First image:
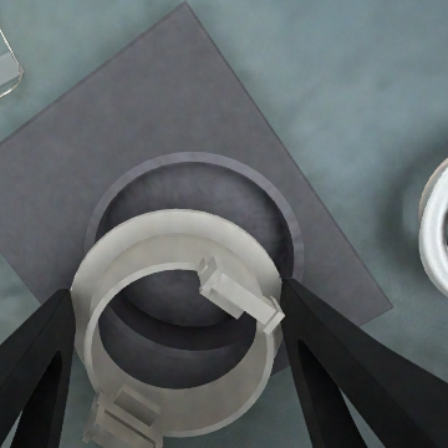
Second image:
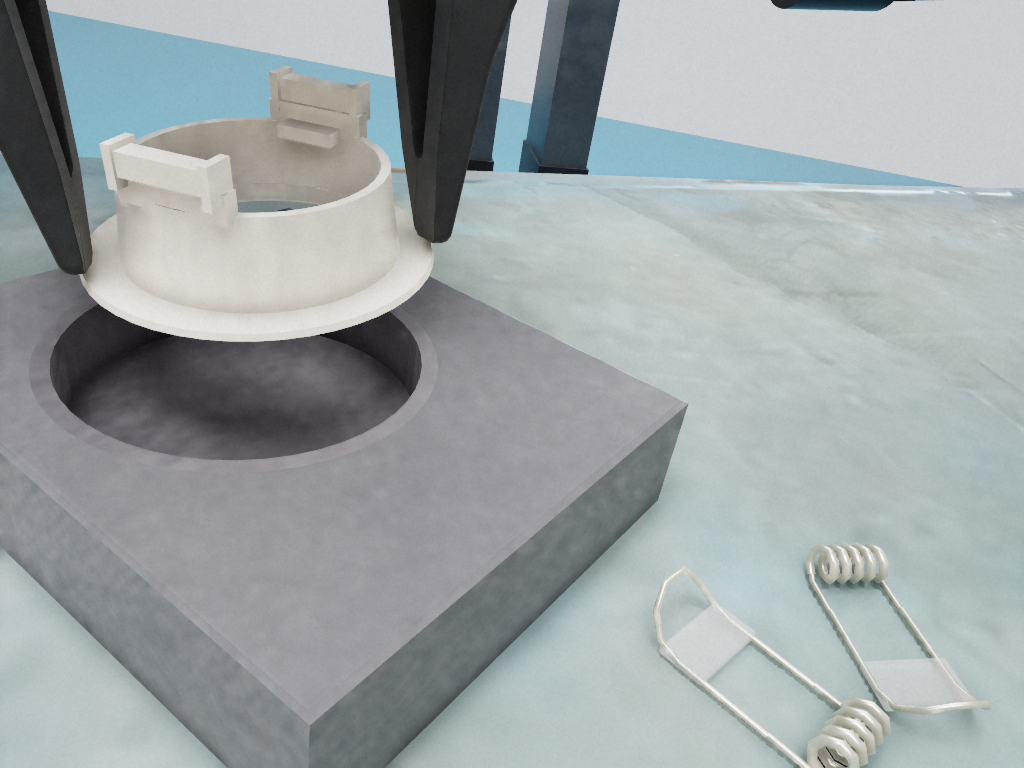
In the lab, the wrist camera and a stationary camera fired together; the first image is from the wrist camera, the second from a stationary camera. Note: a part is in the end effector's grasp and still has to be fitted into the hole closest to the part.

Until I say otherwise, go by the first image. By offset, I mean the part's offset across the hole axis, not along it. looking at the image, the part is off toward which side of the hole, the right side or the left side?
the left side
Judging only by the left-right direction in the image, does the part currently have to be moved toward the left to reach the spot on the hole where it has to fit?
No
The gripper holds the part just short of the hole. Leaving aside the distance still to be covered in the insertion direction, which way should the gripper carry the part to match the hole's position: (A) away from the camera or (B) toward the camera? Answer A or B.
B
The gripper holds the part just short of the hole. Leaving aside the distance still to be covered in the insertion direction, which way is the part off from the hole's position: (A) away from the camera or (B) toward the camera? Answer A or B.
A
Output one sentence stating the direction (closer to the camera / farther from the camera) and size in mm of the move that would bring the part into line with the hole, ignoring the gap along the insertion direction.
Move it 10 mm closer to the camera.
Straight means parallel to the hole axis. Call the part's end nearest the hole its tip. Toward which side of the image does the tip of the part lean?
Left
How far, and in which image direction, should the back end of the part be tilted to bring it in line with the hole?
4° to the left
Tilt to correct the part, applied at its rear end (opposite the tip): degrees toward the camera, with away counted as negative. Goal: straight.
-2°
